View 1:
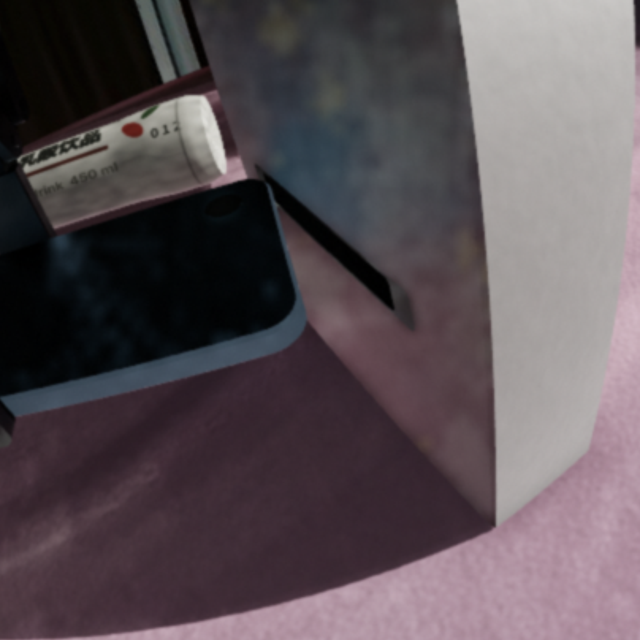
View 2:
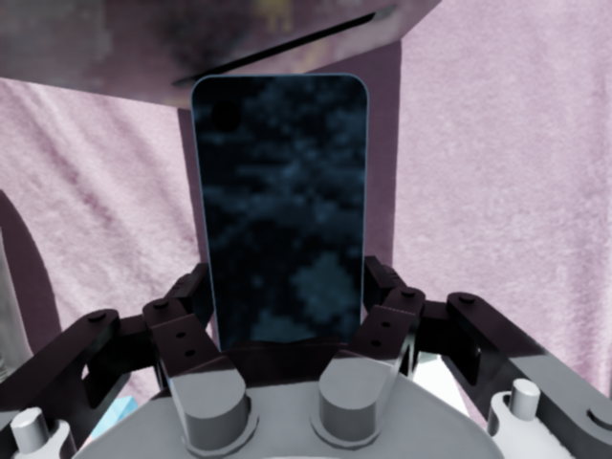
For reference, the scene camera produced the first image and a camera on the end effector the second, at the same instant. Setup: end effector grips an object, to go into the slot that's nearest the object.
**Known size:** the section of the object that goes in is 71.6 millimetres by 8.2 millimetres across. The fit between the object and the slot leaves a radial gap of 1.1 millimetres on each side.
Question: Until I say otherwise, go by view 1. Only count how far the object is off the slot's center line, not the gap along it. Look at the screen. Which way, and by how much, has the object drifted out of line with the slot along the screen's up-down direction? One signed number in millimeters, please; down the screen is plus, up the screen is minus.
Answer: -0.8 mm

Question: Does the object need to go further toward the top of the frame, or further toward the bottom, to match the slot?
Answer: Further toward the bottom

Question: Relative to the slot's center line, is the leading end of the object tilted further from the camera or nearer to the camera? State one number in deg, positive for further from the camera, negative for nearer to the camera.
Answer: -12

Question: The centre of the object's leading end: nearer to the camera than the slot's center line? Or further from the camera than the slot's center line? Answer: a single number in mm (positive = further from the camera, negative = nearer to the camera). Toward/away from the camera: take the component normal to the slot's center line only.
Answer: 3.9

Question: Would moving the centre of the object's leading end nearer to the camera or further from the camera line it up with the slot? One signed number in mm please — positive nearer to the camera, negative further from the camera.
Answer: 3.9

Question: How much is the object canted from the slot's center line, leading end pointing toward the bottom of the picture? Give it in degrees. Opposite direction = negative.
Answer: 10

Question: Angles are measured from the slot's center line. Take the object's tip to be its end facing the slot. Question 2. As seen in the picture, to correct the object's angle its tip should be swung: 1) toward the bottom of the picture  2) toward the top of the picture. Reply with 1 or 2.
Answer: 2

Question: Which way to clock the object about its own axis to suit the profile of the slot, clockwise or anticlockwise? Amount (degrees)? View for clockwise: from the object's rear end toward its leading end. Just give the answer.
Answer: 3° anticlockwise
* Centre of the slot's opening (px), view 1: (316, 229)
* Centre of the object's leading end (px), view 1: (286, 241)
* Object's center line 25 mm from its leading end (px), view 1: (200, 267)
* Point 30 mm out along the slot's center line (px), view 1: (217, 279)
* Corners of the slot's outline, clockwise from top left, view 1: (262, 170), (388, 279), (395, 313), (271, 197)
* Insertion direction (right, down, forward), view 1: [0.84, -0.42, 0.34]
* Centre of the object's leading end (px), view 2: (279, 75)
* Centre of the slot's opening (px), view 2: (281, 48)
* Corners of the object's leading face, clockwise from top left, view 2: (198, 74), (357, 71), (353, 75), (204, 78)
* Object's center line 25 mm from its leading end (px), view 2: (282, 139)
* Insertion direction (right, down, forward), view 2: [-0.30, -0.91, -0.29]
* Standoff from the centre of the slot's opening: 8.2 mm
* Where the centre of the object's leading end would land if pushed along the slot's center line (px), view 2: (272, 53)
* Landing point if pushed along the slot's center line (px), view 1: (311, 228)

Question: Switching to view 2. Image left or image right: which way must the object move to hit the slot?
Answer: Image right

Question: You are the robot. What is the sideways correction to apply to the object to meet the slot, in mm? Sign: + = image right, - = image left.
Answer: +3.7 mm
